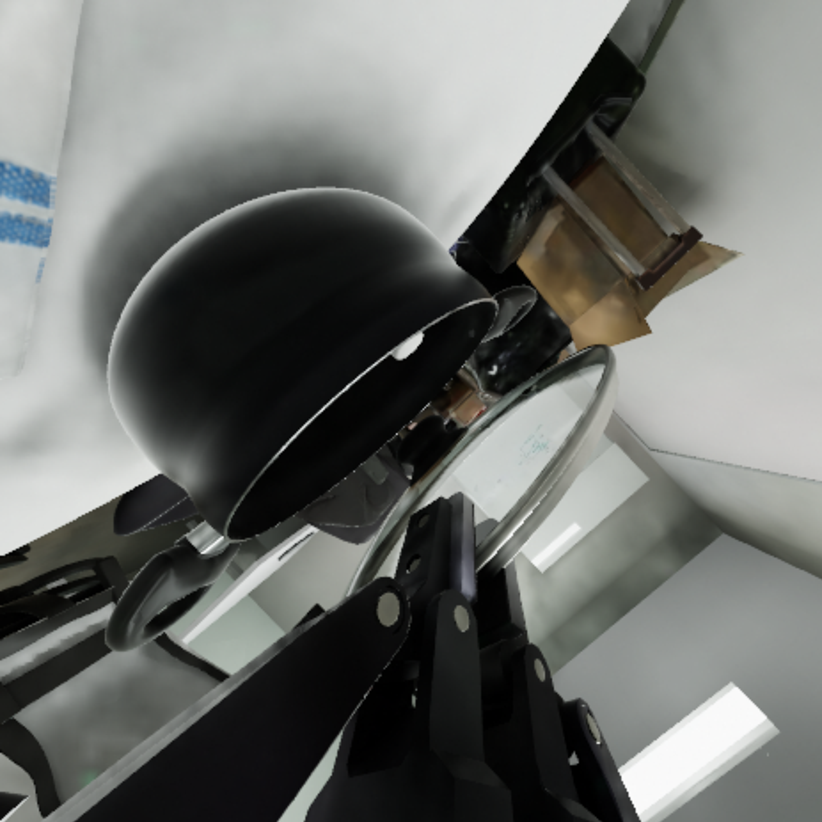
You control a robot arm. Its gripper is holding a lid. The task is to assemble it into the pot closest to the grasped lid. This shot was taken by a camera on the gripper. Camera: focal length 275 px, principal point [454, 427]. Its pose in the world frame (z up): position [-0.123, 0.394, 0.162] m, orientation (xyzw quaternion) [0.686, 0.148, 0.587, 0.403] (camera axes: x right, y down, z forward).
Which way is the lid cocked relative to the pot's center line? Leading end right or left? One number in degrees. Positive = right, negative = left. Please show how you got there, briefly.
Leading end at [411, 430]
50 mm back along its center line: [460, 477]
If it were straight, that would be at [458, 479]
The difference has a component of 3.7 px right
At about 1.38 px/mm, that's 3.7 / 1.38 = 2.7 mm
Its back end leans asin(2.7 / 50) = 3° that way, so its leading end points left
Answer: -3
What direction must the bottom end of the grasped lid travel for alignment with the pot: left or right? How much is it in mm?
left, 8.6 mm
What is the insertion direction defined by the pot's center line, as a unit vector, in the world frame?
[0.00, 0.00, -1.00]
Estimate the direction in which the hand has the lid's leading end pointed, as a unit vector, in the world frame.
[-0.02, -0.05, -1.00]
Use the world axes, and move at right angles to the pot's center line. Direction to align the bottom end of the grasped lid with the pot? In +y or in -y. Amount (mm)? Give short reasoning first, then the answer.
Move right ≈ -8.6 mm, along [0.51, 0.86, 0.00]
Move away from the camera ≈ 25.0 mm, along [0.86, -0.51, 0.00]
y: -8.6 × 0.86 + 25.0 × -0.51 = -20.1 mm
Answer: -y, 20.1 mm
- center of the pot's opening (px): [386, 420]
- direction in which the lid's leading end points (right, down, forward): [-0.72, -0.69, -0.02]
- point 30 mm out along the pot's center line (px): [412, 447]
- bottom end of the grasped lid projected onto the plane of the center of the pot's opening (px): [391, 409]
